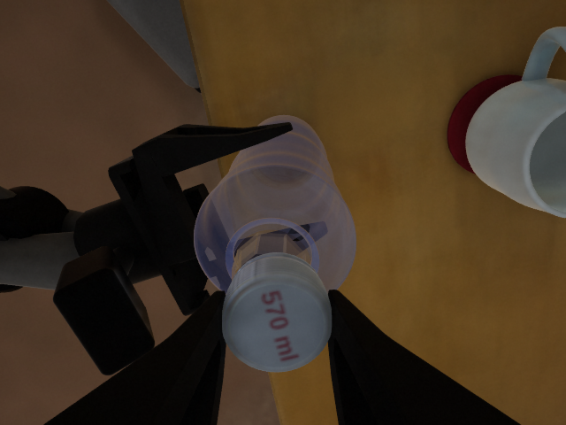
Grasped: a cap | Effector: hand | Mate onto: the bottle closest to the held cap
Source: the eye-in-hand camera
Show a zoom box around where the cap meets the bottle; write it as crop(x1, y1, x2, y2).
crop(200, 210, 370, 380)
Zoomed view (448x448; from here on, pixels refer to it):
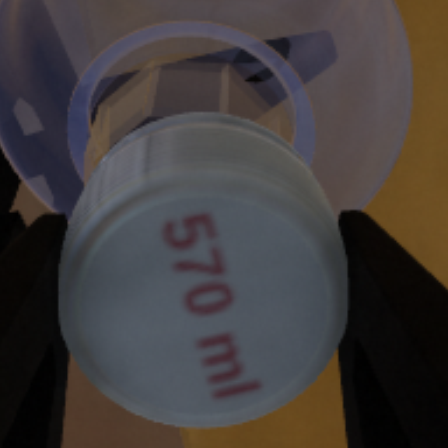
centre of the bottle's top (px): [182, 197]
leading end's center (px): [202, 226]
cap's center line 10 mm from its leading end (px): [203, 268]
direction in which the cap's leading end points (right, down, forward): [-0.03, -0.27, 0.96]
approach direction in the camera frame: [0.03, -0.35, 0.94]
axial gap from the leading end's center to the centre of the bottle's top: 4.2 mm
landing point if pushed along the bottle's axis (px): [203, 208]

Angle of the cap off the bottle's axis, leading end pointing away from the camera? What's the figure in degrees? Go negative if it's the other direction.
5.4

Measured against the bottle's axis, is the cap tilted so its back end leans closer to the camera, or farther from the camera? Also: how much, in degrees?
5.4° closer

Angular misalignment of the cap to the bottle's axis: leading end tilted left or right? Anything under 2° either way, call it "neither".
left

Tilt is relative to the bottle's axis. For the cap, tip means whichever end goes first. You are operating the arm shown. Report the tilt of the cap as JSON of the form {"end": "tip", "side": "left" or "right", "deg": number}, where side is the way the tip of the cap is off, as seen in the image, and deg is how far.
{"end": "tip", "side": "left", "deg": 2.7}

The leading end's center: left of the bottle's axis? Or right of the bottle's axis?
right

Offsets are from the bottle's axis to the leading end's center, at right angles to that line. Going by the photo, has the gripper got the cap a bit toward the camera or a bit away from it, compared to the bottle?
A bit away from the camera, 1.5 mm.
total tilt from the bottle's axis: 6.0°
